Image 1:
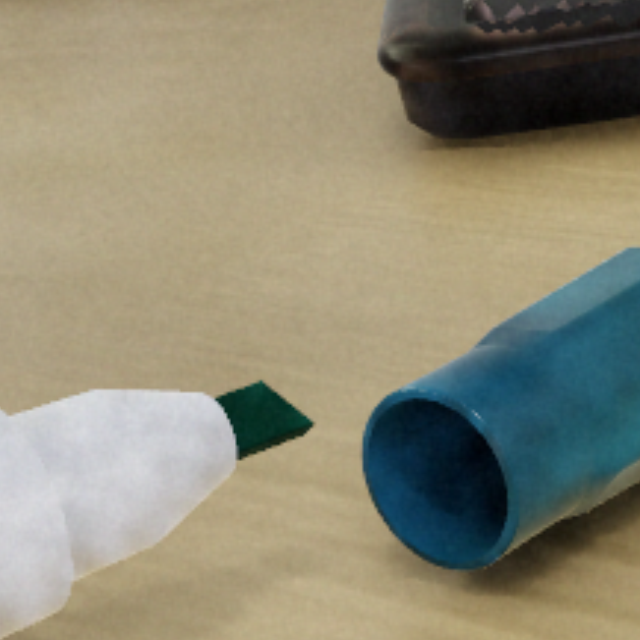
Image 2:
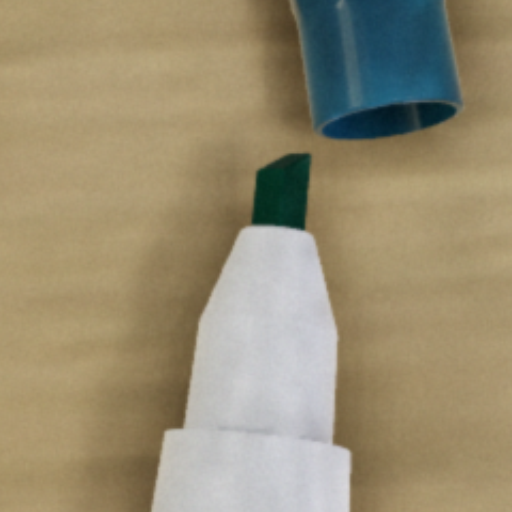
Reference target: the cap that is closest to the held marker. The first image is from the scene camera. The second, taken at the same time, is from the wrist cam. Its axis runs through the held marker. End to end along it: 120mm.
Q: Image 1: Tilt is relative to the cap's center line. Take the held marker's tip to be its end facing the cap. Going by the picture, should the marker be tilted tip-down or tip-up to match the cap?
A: tip-up
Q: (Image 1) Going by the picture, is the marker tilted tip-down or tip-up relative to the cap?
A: tip-down
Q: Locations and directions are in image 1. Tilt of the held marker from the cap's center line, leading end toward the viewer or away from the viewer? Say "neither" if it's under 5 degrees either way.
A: Toward
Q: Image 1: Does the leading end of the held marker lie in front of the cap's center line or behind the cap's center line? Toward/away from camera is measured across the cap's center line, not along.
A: Behind
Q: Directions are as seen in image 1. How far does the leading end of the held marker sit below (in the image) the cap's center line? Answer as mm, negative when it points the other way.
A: -9
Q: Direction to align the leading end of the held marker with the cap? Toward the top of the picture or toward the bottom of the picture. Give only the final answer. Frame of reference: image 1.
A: Down
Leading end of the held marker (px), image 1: (301, 414)
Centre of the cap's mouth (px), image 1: (436, 481)
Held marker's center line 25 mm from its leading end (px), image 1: (13, 523)
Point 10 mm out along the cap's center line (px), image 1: (350, 532)
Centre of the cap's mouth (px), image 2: (389, 121)
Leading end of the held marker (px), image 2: (290, 149)
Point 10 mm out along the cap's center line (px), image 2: (407, 229)
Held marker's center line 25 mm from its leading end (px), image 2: (262, 450)
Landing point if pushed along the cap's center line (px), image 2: (287, 121)
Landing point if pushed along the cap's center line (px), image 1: (322, 402)
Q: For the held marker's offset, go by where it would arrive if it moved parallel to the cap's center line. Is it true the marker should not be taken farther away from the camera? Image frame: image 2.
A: No
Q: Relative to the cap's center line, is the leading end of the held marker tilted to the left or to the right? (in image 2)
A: Right
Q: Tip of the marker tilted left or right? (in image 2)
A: Right
